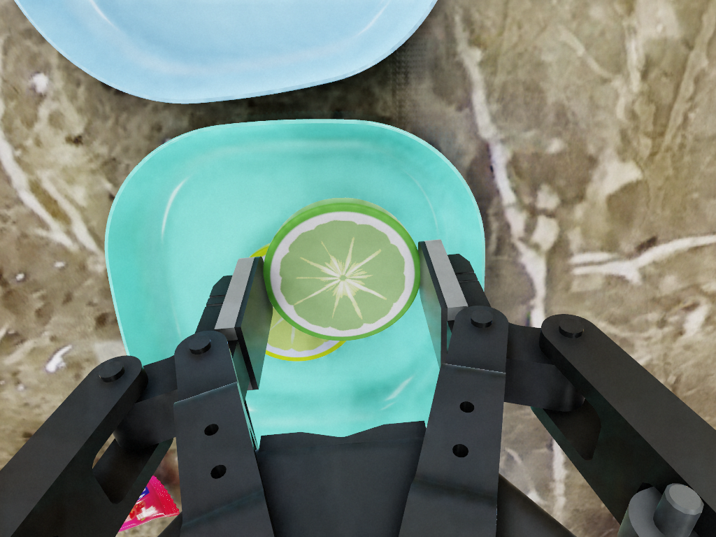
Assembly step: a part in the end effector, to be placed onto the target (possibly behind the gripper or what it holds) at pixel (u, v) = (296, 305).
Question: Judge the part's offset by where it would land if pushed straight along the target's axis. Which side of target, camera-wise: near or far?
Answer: Near.
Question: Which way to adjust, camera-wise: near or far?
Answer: Far.
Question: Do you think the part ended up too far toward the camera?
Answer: Yes
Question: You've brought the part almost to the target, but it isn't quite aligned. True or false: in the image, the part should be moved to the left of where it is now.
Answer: True
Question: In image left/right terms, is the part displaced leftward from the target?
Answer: No
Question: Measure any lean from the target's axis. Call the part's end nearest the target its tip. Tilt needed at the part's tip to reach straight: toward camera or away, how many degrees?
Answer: Away, 8°
